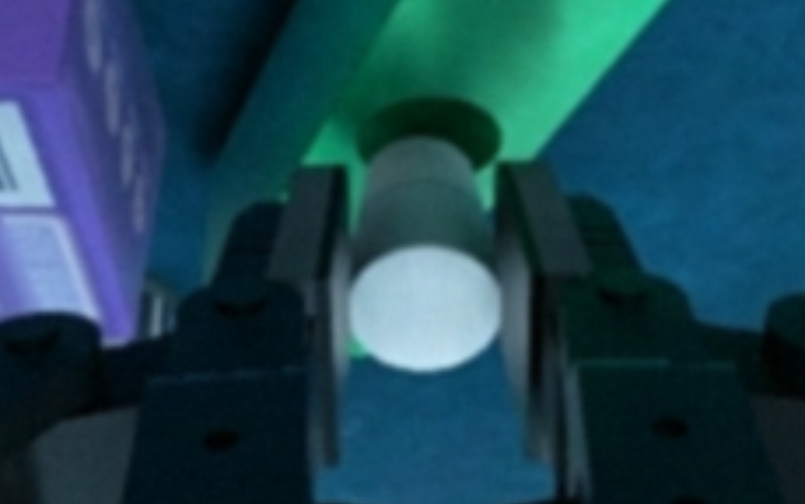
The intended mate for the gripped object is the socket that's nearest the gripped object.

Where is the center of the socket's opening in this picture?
[429, 143]
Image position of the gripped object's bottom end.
[419, 184]
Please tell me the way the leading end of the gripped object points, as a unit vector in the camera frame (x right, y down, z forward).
[-0.02, -0.51, 0.86]
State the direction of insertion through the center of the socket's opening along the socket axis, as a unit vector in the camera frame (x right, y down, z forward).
[-0.05, -0.79, 0.61]
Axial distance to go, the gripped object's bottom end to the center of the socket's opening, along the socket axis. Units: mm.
4.9 mm
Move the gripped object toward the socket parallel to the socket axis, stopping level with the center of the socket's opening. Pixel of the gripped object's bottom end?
[418, 157]
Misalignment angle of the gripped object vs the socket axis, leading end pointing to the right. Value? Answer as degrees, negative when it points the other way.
0
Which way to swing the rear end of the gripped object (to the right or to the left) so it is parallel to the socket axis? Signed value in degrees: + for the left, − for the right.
0
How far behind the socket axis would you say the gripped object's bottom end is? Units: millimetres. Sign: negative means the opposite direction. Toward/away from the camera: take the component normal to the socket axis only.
3.4
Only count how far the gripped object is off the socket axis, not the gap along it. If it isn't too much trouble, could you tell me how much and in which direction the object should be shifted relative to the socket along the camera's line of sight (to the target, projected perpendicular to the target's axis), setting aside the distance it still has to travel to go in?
3.4 mm toward the camera
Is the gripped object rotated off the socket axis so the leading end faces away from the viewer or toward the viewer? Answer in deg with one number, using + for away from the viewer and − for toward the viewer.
22
